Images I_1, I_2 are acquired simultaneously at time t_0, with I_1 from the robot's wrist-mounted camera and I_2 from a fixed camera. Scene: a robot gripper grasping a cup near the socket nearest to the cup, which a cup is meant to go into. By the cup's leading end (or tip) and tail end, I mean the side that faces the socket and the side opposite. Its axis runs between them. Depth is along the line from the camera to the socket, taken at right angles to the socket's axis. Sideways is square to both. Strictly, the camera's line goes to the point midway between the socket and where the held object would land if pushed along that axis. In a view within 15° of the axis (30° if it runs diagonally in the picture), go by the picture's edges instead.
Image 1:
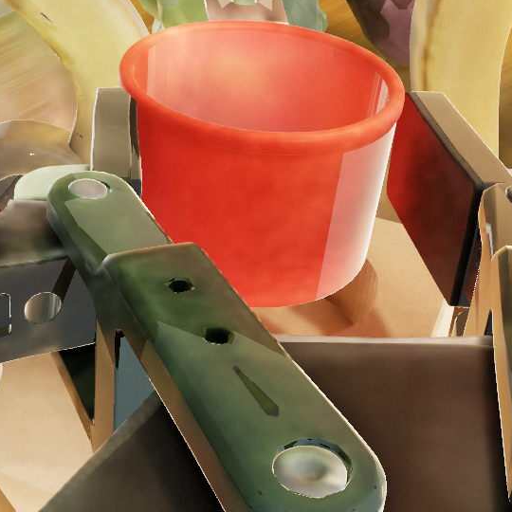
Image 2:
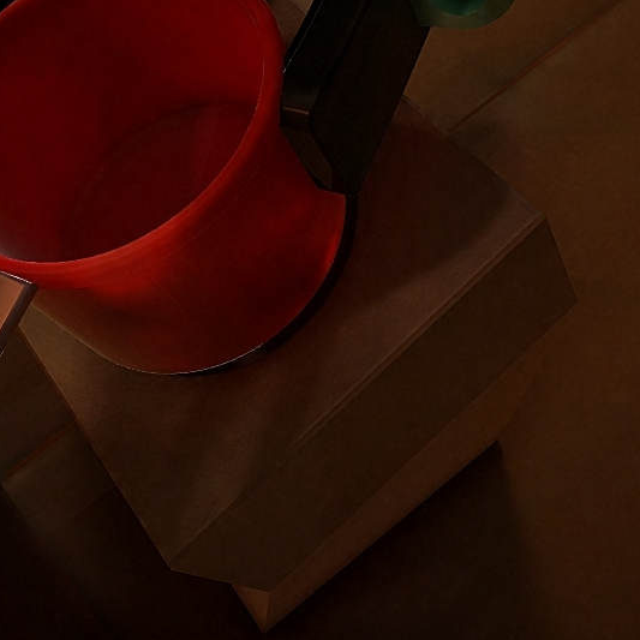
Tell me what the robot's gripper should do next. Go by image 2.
Tilt the cup's tail end 5° toward the bottom of the picture, pivoting on its leading end. Move the cup 2 mm toward the top of the picture and 3 mm away from the viewer. Then push it straight in.
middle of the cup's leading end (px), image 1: (241, 232)
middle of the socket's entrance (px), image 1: (249, 266)
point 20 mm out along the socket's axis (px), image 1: (260, 176)
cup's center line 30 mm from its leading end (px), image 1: (257, 97)
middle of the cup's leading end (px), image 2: (196, 227)
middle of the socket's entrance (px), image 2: (209, 224)
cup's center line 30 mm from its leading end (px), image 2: (110, 121)
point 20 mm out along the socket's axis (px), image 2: (152, 171)
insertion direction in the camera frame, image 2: [0.35, 0.42, 0.84]
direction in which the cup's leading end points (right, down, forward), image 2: [0.30, 0.50, 0.81]
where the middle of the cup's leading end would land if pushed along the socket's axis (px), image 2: (213, 241)
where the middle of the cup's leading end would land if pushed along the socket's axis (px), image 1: (238, 259)
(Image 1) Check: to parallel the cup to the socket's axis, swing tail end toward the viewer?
no
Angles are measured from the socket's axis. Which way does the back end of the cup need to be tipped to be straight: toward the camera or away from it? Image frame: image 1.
The back end needs to be tipped away from the camera.
